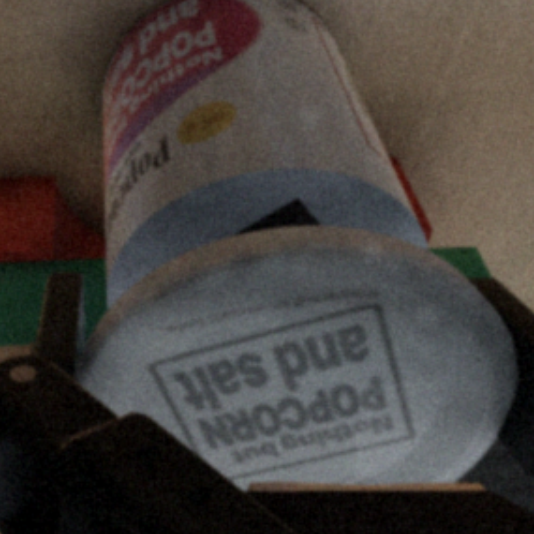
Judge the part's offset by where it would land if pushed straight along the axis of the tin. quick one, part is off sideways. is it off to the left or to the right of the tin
to the left
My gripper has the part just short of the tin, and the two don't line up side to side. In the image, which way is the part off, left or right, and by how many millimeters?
Left, 1 mm
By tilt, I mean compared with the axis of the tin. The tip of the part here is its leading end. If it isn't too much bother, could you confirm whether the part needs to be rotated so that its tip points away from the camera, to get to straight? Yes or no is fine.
No
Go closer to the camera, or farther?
Farther.
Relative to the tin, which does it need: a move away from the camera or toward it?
away
